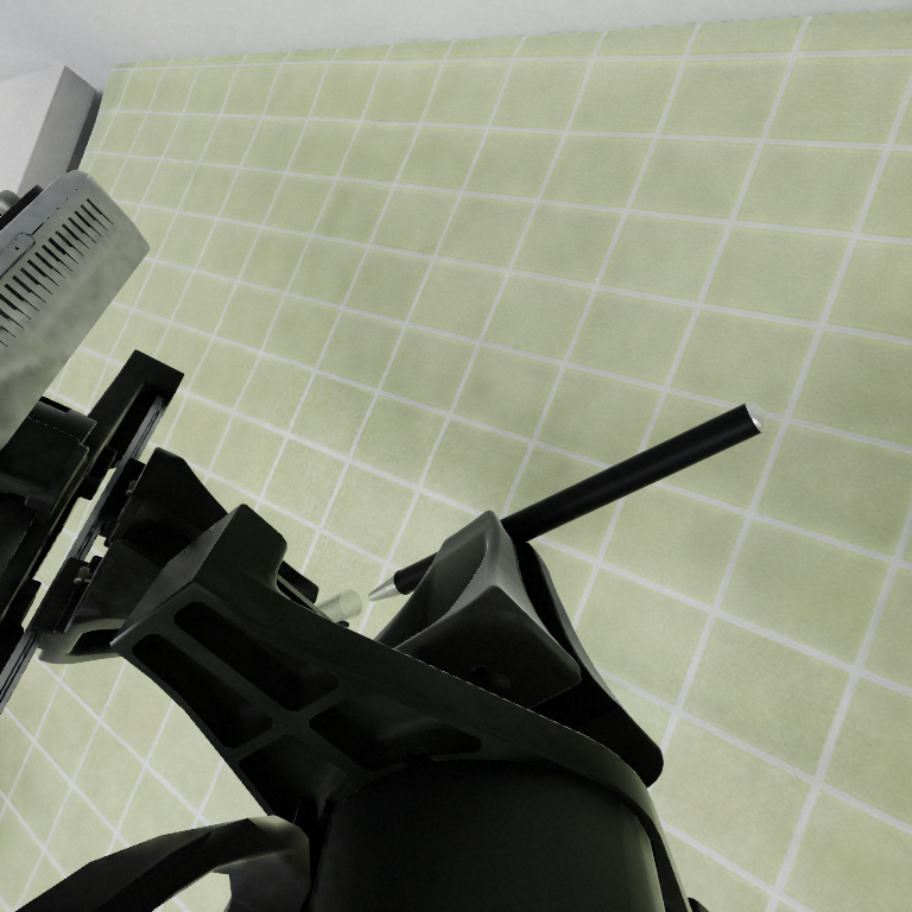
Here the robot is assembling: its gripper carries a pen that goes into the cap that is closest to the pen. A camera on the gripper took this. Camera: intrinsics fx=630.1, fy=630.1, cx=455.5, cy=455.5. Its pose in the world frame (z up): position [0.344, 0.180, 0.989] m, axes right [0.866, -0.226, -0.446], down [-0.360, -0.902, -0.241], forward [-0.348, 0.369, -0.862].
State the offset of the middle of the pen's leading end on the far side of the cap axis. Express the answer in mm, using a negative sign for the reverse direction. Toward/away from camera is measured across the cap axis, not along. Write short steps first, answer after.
Leading end at [371, 597], cap at [350, 603]
Gap along the axis ≈ 1.5 mm
Pushed straight in, it lands at [368, 598]
Its miss has a component of 18.5 px away from the camera
Scale that way ≈ 2.31 px/mm
Offset = 18.5 / 2.31 = 8.0 mm
=> 8.0

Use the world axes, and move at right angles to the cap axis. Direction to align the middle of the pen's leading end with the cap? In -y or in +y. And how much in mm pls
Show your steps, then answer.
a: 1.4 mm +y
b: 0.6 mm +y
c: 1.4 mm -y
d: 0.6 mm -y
Move down in the image ≈ -1.0 mm, along [0.09, -0.96, -0.28]
Move away from the camera ≈ -8.0 mm, along [0.29, 0.29, -0.91]
y: -1.0 × -0.96 + -8.0 × 0.29 = -1.4 mm
=> c

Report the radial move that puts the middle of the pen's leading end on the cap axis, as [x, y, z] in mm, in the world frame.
[-2.4, -1.4, 7.6]

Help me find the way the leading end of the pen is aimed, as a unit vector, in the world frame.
[-0.97, -0.03, -0.22]

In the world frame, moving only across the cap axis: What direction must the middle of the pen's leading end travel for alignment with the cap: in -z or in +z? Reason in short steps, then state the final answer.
Move down in the image ≈ -1.0 mm, along [0.09, -0.96, -0.28]
Move away from the camera ≈ -8.0 mm, along [0.29, 0.29, -0.91]
z: -1.0 × -0.28 + -8.0 × -0.91 = 7.6 mm
=> +z

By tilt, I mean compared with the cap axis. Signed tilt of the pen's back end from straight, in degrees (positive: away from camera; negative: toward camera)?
+5°

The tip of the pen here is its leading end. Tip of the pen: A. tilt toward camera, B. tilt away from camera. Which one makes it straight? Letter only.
B
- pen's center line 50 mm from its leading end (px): [482, 545]
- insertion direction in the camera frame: [-0.69, 0.41, 0.59]
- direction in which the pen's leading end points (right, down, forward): [-0.74, 0.43, 0.52]
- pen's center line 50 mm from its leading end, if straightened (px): [475, 549]
